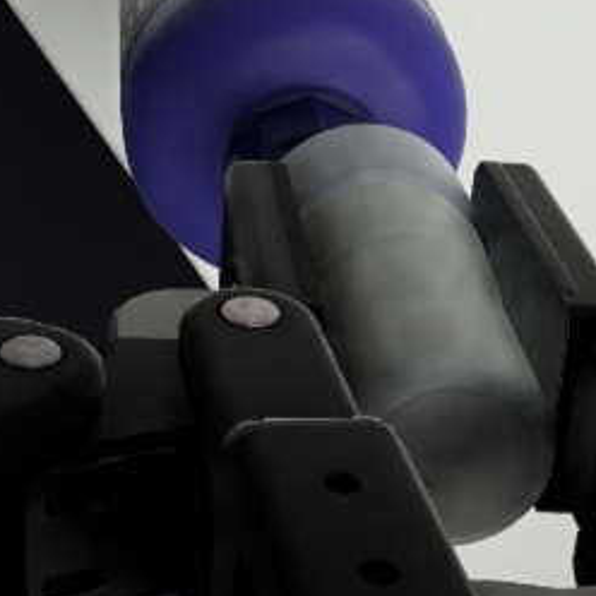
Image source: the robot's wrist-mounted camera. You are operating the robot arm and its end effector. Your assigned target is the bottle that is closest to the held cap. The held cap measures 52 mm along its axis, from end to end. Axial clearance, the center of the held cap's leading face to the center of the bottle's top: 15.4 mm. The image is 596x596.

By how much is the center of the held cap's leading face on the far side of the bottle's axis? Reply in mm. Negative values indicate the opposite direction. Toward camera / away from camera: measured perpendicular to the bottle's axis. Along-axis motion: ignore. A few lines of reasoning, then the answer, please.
Leading end at (359, 221), bottle at (314, 198)
Gap along the axis ≈ 15.4 mm
Pushed straight on, it lands at (341, 165)
Its miss has a component of 24.0 px closer to the camera
Scale that way ≈ 7.0 px/mm
Offset = 24.0 / 7.0 = 3.4 mm
=> -3.4

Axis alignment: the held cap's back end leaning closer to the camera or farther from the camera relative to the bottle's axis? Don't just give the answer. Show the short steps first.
Leading end at (359, 221)
50 mm back along its center line: (448, 455)
If it were straight, that would be at (444, 484)
The difference has a component of 26.2 px closer to the camera
At about 9.43 px/mm, that's 26.2 / 9.43 = 2.8 mm
Its back end leans asin(2.8 / 50) = 3° that way, so its leading end points farther from the camera
=> Closer

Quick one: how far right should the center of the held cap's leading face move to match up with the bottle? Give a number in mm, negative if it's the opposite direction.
-4.4

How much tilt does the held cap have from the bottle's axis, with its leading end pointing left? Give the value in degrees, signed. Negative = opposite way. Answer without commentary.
+1

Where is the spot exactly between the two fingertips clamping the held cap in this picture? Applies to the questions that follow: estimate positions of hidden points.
(370, 238)

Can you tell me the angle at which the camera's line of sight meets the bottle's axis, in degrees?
27

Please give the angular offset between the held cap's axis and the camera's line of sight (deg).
26

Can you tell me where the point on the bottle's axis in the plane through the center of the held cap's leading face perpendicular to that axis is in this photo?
(330, 256)
